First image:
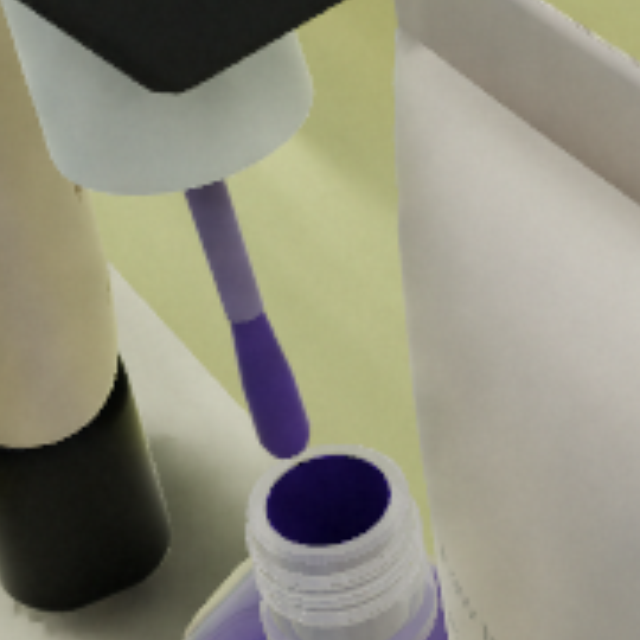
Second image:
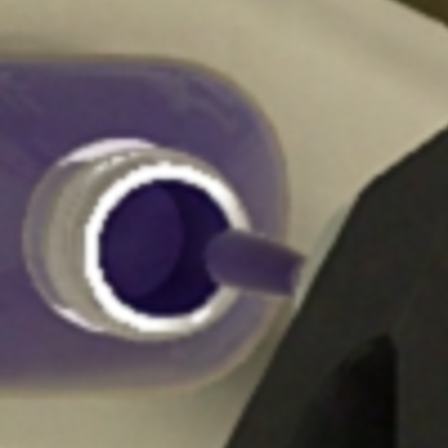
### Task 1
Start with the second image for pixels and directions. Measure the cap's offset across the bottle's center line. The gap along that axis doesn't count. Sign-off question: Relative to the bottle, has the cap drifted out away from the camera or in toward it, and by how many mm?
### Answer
Out away from the camera, 2.8 mm
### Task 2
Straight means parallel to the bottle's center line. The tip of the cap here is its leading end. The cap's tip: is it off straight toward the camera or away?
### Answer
Toward, by 9°.
